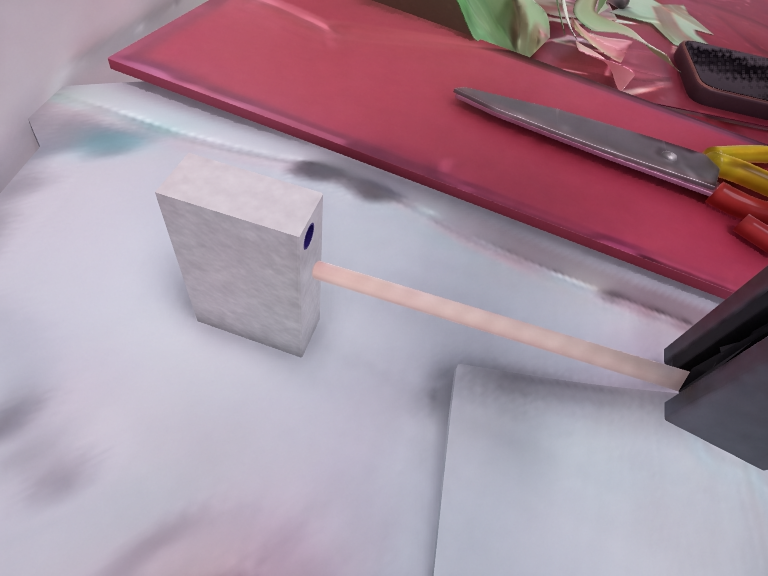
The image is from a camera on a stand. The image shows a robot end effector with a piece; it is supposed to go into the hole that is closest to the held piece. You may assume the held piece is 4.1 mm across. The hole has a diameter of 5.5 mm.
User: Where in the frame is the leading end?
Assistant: (315, 269)

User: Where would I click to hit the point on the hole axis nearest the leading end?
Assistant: (329, 242)

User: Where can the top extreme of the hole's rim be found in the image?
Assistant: (312, 224)

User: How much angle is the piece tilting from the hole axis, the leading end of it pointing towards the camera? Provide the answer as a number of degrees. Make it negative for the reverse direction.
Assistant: -8

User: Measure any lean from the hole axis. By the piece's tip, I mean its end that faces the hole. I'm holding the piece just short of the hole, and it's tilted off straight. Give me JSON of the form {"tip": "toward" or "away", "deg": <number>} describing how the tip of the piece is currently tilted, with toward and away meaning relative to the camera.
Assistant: {"tip": "away", "deg": 8}

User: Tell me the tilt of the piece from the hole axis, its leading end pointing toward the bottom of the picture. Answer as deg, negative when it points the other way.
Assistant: 1

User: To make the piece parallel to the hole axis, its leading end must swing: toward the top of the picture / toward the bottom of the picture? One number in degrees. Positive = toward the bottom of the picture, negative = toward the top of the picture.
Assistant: -1

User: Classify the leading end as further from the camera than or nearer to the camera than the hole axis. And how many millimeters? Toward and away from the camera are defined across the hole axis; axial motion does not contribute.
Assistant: nearer, 6 mm

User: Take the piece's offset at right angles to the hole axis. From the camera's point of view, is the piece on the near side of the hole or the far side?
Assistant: The near side.

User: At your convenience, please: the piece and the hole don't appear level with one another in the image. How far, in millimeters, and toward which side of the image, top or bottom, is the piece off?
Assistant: Toward the bottom, 7 mm

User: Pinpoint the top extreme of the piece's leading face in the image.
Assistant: (318, 260)

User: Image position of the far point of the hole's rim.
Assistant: (311, 237)

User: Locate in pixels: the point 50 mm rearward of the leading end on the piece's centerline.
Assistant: (542, 338)

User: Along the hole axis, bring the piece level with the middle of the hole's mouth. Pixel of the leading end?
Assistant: (293, 262)

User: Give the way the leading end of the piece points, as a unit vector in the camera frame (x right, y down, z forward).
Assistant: [-0.93, -0.28, 0.22]
